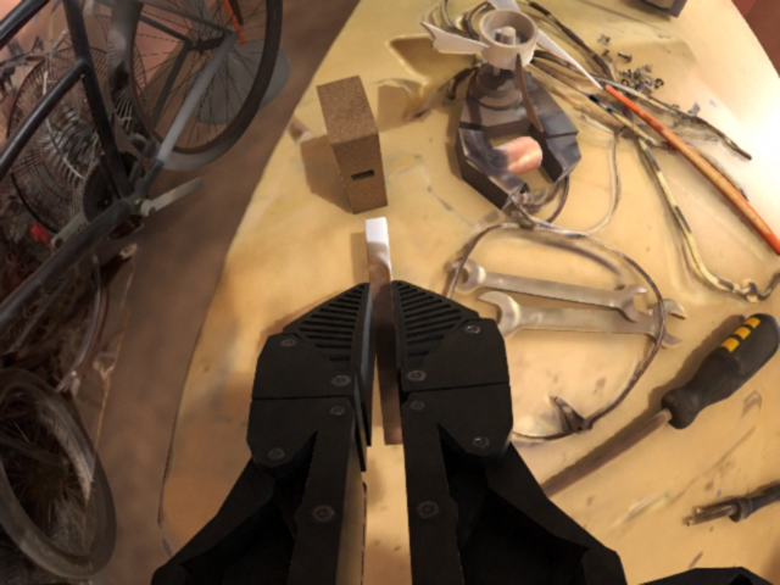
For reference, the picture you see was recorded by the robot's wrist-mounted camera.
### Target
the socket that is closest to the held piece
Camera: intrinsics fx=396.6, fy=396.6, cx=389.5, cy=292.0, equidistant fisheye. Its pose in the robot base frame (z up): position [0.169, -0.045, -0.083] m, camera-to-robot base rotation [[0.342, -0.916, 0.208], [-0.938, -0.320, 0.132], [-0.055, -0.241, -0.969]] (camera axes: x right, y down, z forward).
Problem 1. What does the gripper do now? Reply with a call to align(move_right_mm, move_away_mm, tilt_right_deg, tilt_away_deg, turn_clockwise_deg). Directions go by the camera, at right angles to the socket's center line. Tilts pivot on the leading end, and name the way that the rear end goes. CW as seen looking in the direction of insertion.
align(0.0, -6.3, 10, 0, 7)

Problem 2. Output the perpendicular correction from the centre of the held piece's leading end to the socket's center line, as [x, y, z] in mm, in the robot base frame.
[-0.1, 0.1, 6.3]

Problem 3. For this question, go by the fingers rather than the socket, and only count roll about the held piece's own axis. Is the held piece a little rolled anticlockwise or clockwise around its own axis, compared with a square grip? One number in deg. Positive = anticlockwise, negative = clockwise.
9

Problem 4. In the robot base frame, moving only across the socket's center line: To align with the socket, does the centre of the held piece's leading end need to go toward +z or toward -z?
+z

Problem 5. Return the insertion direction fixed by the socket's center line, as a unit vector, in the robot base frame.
[0.82, 0.58, 0.00]

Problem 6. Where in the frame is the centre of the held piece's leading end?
(375, 220)

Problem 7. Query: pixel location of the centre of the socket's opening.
(362, 175)

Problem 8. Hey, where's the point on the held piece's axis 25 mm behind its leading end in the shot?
(380, 273)

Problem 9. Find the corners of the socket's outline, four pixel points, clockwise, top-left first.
(350, 175), (373, 169), (374, 175), (351, 181)

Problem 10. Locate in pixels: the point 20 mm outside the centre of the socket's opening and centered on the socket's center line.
(373, 213)

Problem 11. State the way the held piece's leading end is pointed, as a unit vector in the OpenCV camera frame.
[-0.09, -0.97, 0.24]

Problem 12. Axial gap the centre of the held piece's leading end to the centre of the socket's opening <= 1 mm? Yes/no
No

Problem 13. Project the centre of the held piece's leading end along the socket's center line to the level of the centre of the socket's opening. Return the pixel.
(364, 182)
